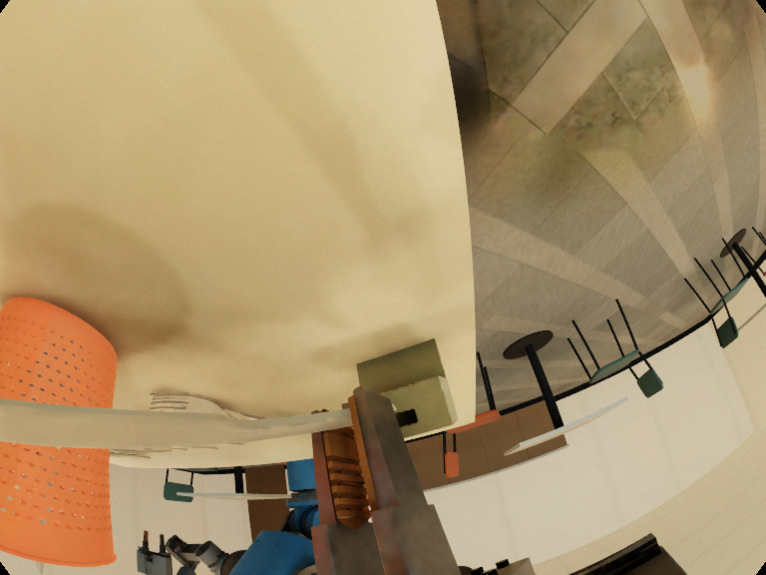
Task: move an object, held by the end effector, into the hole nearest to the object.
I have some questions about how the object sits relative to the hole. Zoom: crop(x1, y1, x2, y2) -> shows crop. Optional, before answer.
crop(340, 370, 440, 470)
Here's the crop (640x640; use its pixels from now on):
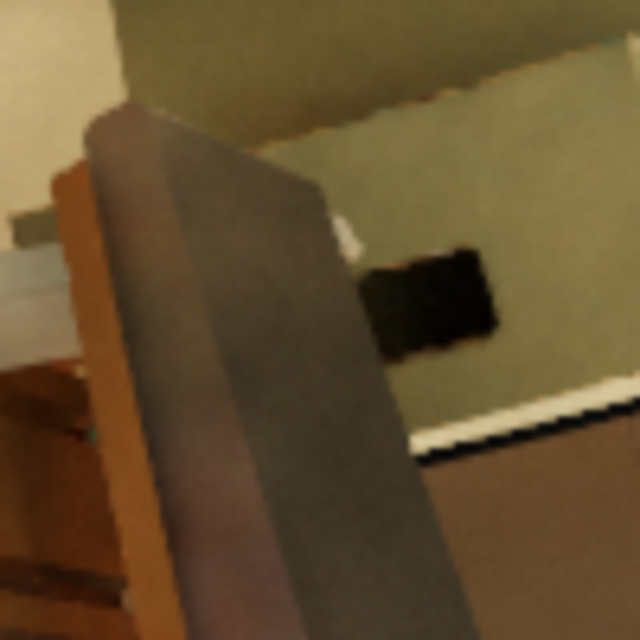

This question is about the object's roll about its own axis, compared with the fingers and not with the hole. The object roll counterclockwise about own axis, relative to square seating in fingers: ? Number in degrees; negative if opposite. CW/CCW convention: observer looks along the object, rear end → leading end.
8

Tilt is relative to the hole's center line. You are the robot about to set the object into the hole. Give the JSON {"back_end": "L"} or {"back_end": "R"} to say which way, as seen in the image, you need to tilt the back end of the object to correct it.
{"back_end": "R"}

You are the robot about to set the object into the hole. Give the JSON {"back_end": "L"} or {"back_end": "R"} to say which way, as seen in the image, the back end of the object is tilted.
{"back_end": "L"}

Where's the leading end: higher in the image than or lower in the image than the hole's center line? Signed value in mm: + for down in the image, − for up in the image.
-5.1

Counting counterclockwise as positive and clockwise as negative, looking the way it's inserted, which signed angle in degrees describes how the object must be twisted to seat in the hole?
-18°

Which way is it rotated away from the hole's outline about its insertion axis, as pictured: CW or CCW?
CCW

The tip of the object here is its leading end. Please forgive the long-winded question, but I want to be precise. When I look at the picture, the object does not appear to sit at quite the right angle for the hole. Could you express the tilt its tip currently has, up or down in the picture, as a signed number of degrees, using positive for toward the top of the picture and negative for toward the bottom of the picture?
+3°

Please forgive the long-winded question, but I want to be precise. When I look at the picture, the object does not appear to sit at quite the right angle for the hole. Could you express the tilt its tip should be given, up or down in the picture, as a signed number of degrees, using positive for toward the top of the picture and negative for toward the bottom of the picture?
-3°

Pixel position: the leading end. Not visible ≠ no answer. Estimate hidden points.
[337, 249]

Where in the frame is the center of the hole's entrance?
[388, 315]

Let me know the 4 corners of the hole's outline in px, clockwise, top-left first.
[277, 294], [475, 240], [502, 335], [303, 388]

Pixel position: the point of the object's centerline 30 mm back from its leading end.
[83, 298]

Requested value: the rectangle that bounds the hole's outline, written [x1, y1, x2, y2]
[277, 240, 502, 388]

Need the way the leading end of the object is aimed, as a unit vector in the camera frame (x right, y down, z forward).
[0.47, 0.24, 0.85]

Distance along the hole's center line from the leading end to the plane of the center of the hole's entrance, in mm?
Hard to tell when looking along the axis: probably 5 to 21 mm. A look from the side would help.

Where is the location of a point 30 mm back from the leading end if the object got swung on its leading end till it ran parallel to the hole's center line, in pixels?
[179, 270]

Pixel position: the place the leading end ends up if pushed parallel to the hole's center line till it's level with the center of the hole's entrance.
[373, 244]
